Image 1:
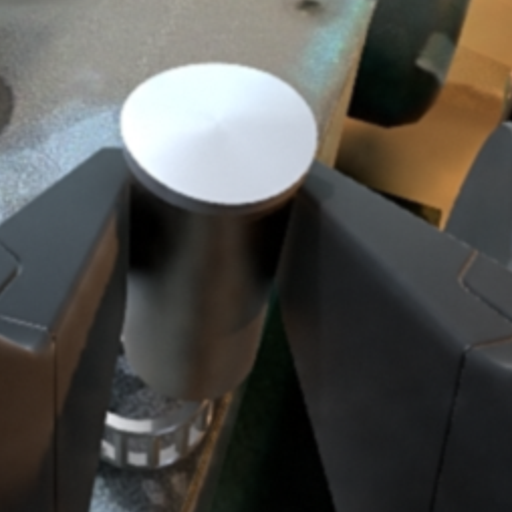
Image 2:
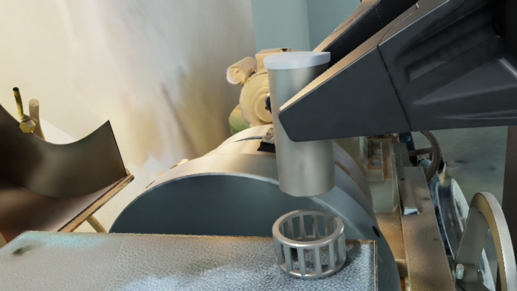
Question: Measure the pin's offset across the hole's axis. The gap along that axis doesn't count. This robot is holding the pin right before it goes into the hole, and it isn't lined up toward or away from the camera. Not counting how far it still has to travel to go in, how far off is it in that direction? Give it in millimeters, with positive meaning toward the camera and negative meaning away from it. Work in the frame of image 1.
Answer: +2.5 mm
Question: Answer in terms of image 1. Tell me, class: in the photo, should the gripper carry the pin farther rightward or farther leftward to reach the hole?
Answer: It should carry it farther leftward.
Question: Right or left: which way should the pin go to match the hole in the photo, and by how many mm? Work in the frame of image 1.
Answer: Left, 7.3 mm
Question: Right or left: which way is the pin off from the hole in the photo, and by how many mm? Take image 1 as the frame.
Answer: Right, 7.3 mm
